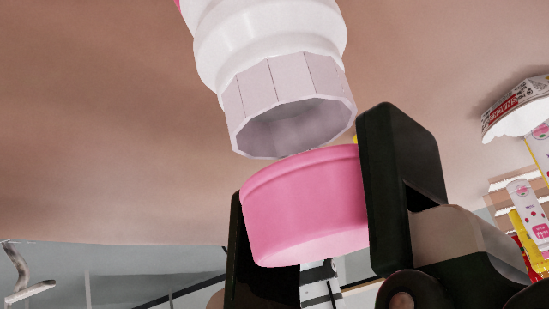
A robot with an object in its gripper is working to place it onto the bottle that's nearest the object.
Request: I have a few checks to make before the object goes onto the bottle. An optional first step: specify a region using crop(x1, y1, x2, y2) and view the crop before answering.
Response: crop(190, 30, 440, 280)
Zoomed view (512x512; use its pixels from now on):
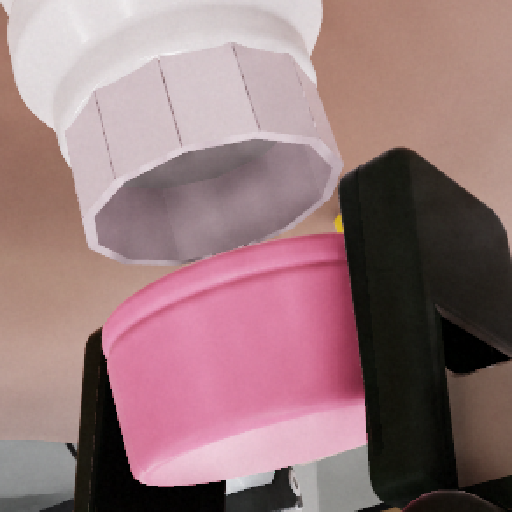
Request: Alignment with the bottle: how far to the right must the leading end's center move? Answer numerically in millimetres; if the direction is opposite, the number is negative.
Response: -1.5
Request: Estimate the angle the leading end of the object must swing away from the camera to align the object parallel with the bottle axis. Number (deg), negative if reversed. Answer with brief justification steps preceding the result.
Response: Leading end at (251, 299)
10 mm back along its center line: (272, 374)
If it were straight, that would be at (273, 373)
The difference has a component of 0.3 px further from the camera
At about 1.96 px/mm, that's 0.3 / 1.96 = 0.2 mm
Its rear end leans asin(0.2 / 10) = 1° that way, so its leading end points nearer to the camera
Answer: +1
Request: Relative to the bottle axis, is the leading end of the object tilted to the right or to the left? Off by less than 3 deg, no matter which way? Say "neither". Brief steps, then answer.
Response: Leading end at (251, 299)
10 mm back along its center line: (272, 374)
If it were straight, that would be at (273, 373)
The difference has a component of 0.7 px to the left
At about 8.12 px/mm, that's 0.7 / 8.12 = 0.1 mm
Its rear end leans asin(0.1 / 10) = 1° that way, so its leading end points to the right
Answer: neither
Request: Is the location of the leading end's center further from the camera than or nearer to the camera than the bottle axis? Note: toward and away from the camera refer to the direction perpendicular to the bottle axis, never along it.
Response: further
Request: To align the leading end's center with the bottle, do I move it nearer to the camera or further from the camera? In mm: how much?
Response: nearer, 6.0 mm
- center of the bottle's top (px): (212, 206)
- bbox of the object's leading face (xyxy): [100, 227, 403, 353]
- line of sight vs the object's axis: 72 deg
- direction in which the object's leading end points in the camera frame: [-0.22, -0.90, 0.38]
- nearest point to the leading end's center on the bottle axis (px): (235, 287)
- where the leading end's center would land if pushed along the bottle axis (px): (229, 222)
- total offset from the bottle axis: 6.2 mm
